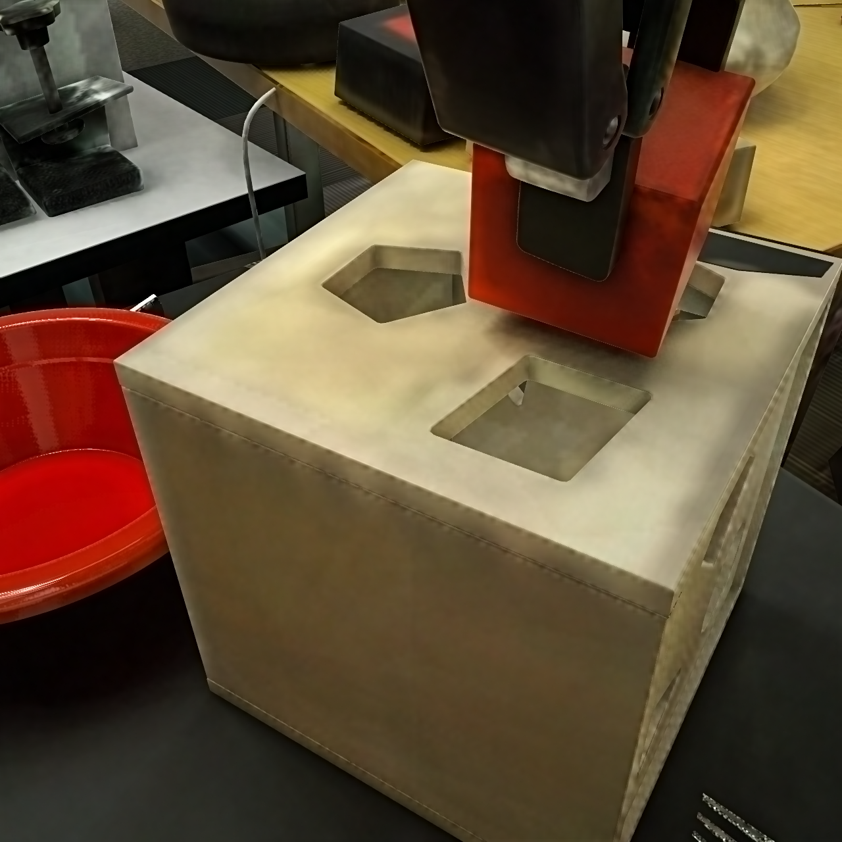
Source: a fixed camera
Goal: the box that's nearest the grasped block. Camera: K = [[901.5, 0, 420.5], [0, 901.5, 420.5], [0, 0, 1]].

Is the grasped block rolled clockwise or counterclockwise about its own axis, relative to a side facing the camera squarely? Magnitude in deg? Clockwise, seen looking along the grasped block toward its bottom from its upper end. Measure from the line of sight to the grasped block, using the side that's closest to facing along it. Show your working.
Across its bottom, its midline runs from (501, 239) to (682, 295)
Square to the camera, that would run from (496, 252) to (685, 281)
So it's rolled about 12° clockwise
Answer: clockwise, 12°
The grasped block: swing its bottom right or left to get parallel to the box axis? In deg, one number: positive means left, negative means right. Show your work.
Bottom at (589, 267)
10 mm back along its center line: (595, 237)
If it were straight, that would be at (593, 230)
The difference has a component of 1.5 px right
At about 4.18 px/mm, that's 1.5 / 4.18 = 0.4 mm
Its upper end leans asin(0.4 / 10) = 2° that way, so its bottom points left
Answer: -2
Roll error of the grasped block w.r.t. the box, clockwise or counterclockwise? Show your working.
Across its bottom, its midline runs from (501, 239) to (682, 295)
Matched to the box, that would run from (506, 233) to (678, 302)
So it's rolled about 6° counterclockwise
Answer: counterclockwise
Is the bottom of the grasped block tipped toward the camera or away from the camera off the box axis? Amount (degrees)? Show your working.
If it were straight, the grasped block would be seen about 61° from end-on
It's seen about 46° from end-on
Its upper end leans 61 - 46 = 15° toward the camera, so its bottom points away from the camera
Answer: away, 15°
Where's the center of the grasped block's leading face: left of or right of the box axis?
right
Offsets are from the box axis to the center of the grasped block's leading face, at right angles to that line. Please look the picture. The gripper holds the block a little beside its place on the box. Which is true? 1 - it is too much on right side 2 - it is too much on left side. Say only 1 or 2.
1
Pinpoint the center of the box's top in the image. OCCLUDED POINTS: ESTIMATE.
(502, 305)
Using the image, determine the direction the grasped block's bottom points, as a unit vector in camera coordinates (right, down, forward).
[0.02, 0.58, 0.81]
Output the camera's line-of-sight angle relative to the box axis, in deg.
58°
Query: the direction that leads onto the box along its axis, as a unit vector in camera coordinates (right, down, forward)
[0.02, 0.77, 0.63]
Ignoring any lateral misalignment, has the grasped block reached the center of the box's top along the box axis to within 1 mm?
no
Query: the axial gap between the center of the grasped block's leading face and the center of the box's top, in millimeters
11.2 mm
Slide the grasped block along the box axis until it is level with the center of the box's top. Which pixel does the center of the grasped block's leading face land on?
(585, 305)
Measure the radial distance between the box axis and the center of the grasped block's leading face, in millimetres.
21.3 mm
